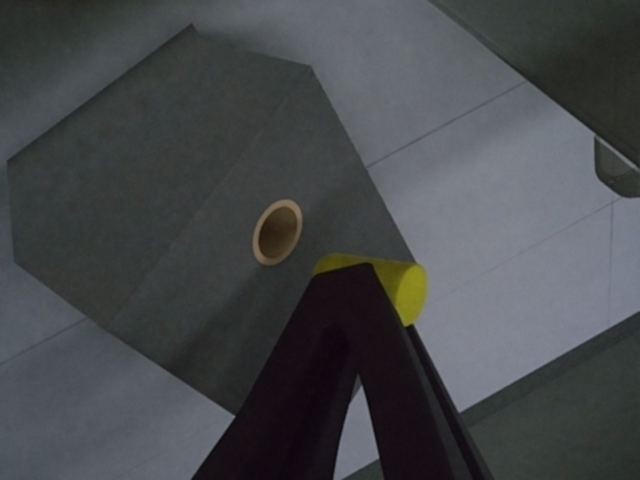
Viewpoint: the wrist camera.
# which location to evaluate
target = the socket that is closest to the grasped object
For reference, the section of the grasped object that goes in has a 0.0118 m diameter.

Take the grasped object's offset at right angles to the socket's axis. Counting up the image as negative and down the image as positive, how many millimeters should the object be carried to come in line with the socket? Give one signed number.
-4.5 mm
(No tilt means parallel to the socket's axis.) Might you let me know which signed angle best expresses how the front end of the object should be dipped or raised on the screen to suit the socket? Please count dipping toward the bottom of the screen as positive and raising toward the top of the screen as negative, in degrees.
-10°
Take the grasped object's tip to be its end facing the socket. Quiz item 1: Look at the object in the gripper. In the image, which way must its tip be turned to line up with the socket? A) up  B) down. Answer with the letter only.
A
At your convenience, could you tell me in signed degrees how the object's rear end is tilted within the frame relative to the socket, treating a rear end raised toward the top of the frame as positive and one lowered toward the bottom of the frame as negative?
+10°
